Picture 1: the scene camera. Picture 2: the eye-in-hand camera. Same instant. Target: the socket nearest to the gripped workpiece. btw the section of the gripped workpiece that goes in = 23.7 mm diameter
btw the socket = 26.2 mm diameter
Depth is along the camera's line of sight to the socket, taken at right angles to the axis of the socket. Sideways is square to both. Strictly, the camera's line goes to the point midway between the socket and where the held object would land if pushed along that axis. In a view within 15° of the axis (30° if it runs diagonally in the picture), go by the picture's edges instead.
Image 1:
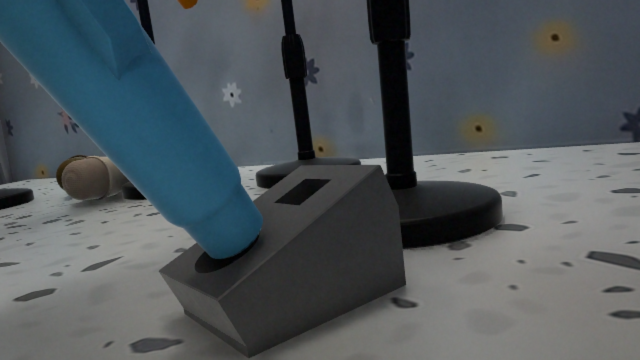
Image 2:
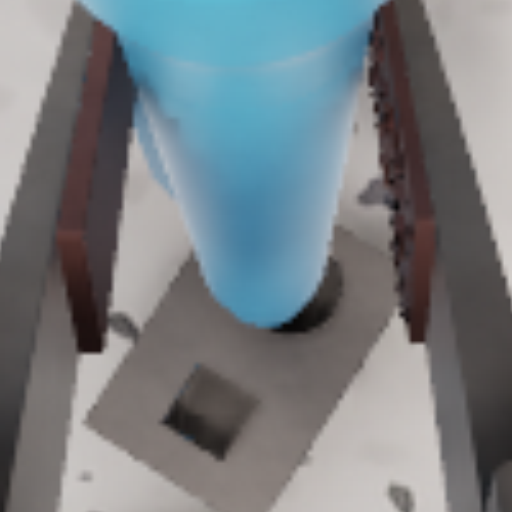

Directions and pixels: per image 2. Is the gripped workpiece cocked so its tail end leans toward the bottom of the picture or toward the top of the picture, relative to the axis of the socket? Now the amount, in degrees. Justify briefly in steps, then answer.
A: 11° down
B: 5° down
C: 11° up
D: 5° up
Leading end at [265, 284]
50 mm back along its center line: [260, 224]
If it were straight, that would be at [260, 269]
The difference has a component of 45.6 px toward the top of the picture
At about 4.65 px/mm, that's 45.6 / 4.65 = 9.8 mm
Its tail end leans asin(9.8 / 50) = 11° that way, so its leading end points toward the bottom of the picture
=> C

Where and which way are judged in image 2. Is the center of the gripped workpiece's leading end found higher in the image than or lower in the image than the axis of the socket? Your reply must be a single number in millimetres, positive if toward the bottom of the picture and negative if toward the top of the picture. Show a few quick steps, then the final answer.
Leading end at [265, 284], socket at [291, 283]
Gap along the axis ≈ 3.6 mm
Pushed straight in, it lands at [265, 284]
Its miss has a component of 1.6 px toward the bottom of the picture
Scale that way ≈ 3.88 px/mm
Offset = 1.6 / 3.88 = 0.4 mm
=> +0.4
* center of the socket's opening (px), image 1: [227, 249]
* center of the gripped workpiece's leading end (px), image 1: [237, 236]
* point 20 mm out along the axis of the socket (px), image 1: [199, 204]
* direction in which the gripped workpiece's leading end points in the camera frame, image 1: [0.46, 0.74, 0.49]
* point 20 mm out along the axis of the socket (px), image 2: [291, 277]
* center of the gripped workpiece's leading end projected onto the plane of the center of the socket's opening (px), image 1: [242, 245]

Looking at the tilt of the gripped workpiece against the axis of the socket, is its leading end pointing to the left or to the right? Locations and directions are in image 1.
right

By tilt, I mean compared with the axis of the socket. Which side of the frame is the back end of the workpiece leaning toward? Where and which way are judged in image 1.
Left

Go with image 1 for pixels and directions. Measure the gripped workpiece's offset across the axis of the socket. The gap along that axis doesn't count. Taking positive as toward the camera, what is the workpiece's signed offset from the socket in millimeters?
+3.9 mm

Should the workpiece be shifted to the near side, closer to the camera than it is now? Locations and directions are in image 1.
No
